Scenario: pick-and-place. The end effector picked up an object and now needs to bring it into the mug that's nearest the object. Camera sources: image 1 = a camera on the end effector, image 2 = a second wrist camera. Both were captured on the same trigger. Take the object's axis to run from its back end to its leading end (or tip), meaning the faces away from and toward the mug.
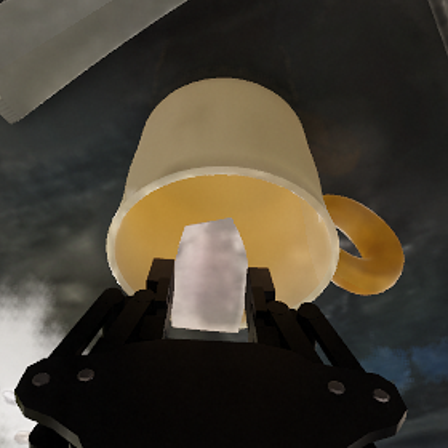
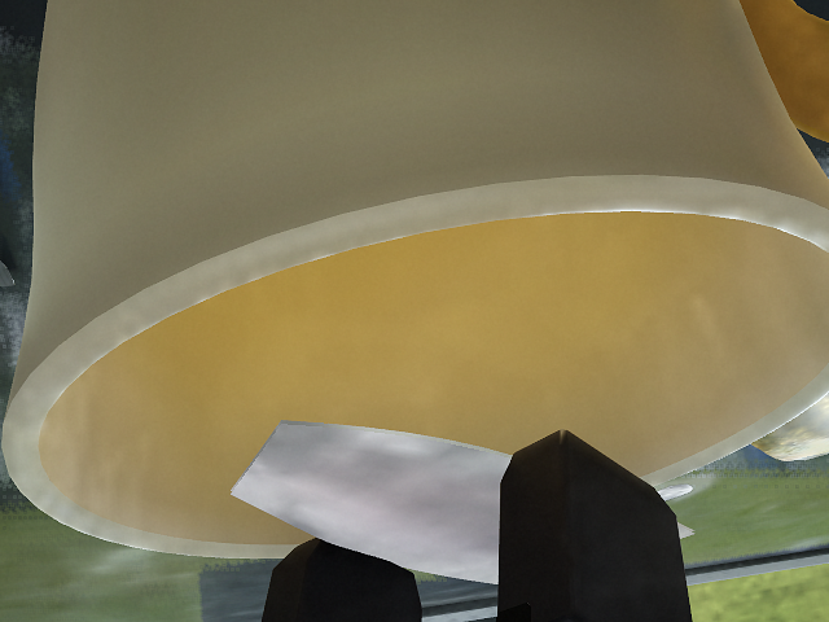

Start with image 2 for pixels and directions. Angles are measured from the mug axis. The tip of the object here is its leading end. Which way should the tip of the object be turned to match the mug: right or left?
Left
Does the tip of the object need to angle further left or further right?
Further left
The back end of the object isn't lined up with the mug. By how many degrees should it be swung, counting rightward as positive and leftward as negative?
+5°
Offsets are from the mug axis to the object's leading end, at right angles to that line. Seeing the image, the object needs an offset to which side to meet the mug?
The right
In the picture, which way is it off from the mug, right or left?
left
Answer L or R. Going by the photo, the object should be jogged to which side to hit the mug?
R
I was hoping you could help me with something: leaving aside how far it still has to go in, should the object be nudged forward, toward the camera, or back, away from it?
forward
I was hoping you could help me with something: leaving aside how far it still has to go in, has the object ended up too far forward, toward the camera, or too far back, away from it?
back
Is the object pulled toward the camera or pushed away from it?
pushed
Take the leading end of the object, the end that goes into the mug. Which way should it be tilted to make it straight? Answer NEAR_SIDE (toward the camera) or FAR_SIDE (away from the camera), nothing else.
NEAR_SIDE
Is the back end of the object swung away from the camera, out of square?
No
